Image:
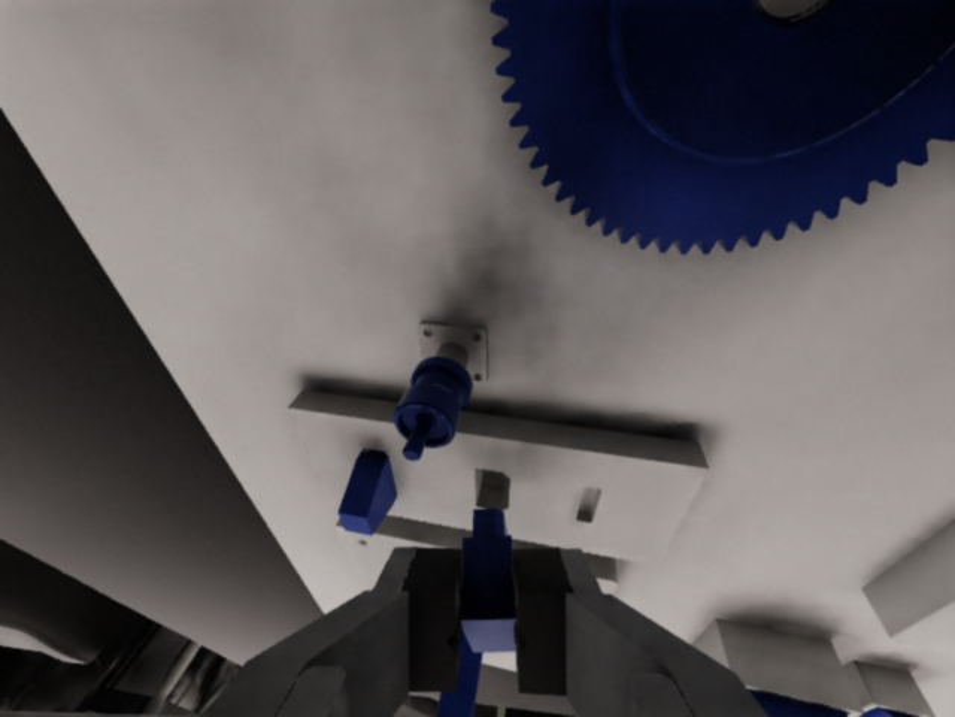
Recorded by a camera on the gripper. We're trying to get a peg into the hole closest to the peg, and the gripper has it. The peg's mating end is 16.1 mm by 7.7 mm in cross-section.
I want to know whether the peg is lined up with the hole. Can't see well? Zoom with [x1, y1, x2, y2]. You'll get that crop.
[350, 410, 630, 690]
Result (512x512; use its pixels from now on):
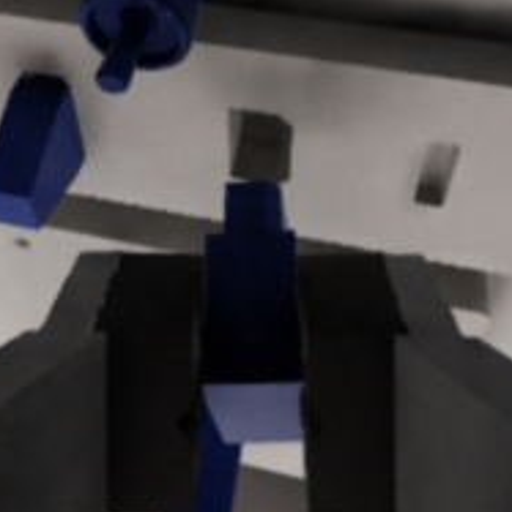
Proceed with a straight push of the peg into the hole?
Not yet. Swing the peg's back end 10° to the left, pivoting on its leading end. Turn it 8° clockwise, as seen from its back end. Shift the peg 2 mm to the left and 4 mm away from the viewer. Then guide it straight in.
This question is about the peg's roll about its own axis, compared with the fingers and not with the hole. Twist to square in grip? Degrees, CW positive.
+7°
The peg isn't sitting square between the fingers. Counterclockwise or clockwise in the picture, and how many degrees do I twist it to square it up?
Clockwise, 7°
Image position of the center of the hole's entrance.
[259, 149]
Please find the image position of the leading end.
[259, 210]
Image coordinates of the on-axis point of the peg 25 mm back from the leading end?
[260, 412]
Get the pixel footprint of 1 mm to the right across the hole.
6.0
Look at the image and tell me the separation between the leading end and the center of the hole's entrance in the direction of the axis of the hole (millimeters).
13 mm
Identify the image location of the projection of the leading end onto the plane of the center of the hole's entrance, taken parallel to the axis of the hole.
[272, 136]
